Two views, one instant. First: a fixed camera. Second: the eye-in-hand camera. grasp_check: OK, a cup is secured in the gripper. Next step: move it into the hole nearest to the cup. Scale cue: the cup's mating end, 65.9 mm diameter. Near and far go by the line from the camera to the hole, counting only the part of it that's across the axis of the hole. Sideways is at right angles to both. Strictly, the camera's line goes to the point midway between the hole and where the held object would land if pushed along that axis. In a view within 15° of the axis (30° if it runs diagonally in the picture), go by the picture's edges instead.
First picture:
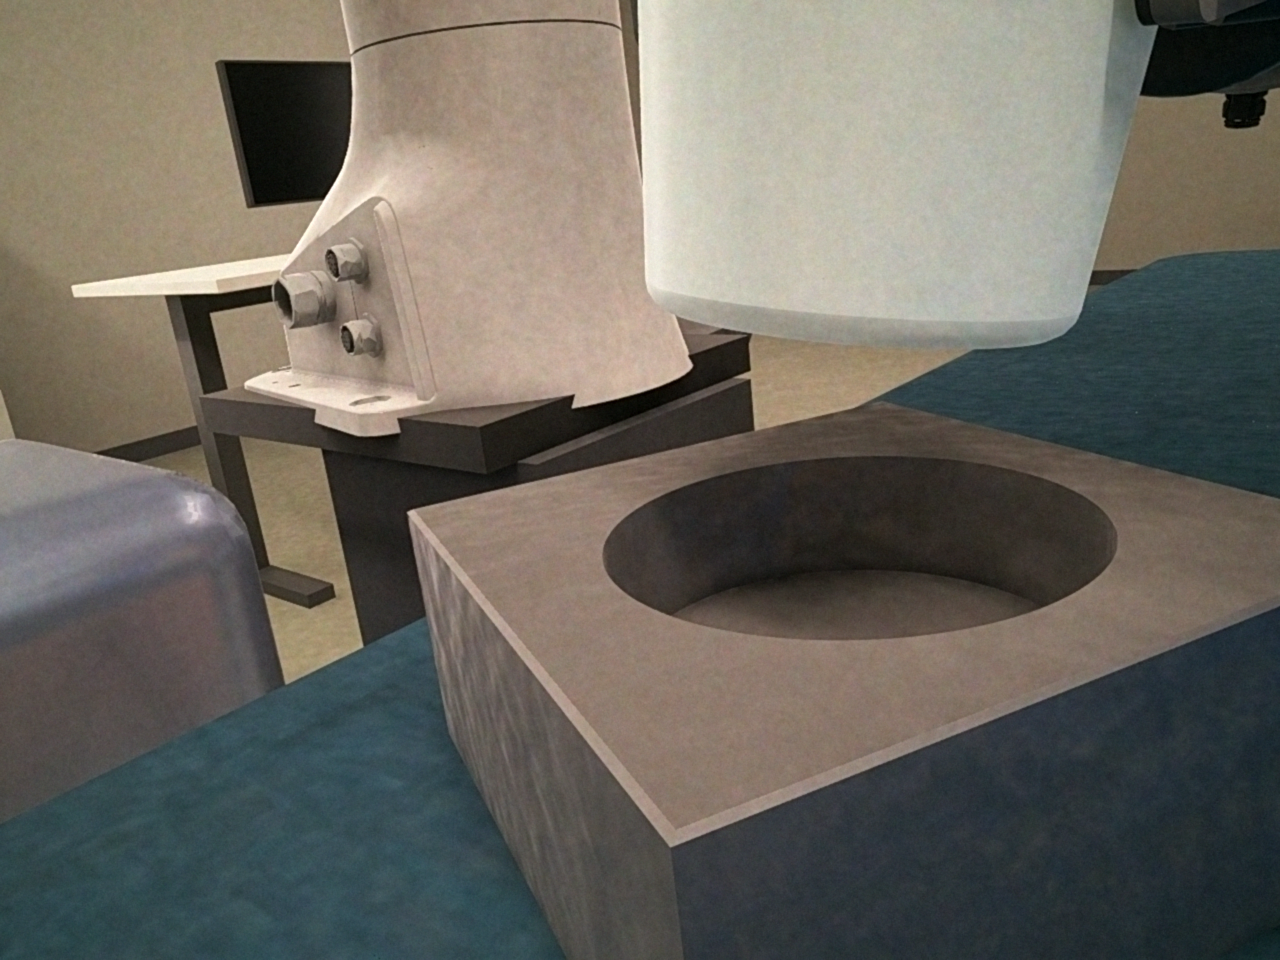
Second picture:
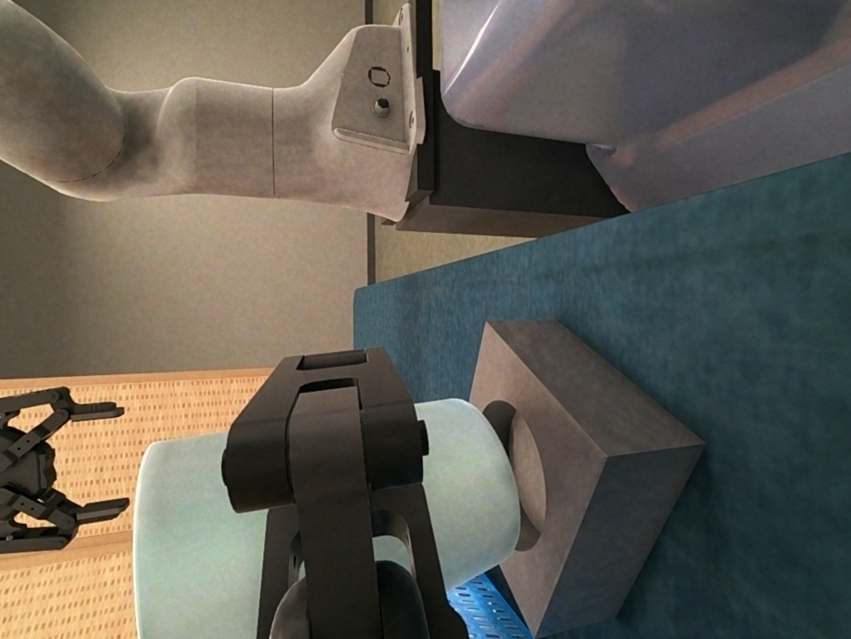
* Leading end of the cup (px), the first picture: (851, 317)
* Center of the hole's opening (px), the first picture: (845, 527)
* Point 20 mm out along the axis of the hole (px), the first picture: (838, 384)
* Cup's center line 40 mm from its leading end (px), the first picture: (883, 31)
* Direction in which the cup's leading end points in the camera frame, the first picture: [-0.05, 0.95, 0.30]
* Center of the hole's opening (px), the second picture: (505, 472)
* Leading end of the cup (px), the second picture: (477, 474)
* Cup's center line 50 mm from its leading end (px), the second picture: (357, 513)
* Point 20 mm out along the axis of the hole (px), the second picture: (466, 477)
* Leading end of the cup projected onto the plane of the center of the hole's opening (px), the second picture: (530, 467)
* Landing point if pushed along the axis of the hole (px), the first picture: (858, 472)
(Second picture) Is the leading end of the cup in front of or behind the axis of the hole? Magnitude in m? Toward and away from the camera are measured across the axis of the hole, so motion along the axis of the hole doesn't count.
In front, 0.0246 m
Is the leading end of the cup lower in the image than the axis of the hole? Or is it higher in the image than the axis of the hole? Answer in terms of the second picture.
Higher
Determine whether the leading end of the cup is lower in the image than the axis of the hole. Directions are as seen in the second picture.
No
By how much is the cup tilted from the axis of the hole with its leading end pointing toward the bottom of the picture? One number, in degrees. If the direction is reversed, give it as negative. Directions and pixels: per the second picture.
-9
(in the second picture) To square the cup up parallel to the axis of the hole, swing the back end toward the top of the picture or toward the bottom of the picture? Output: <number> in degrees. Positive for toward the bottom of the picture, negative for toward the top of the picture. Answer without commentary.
-9
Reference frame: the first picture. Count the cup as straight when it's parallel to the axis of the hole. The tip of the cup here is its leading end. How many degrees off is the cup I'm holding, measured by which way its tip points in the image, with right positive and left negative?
-9°
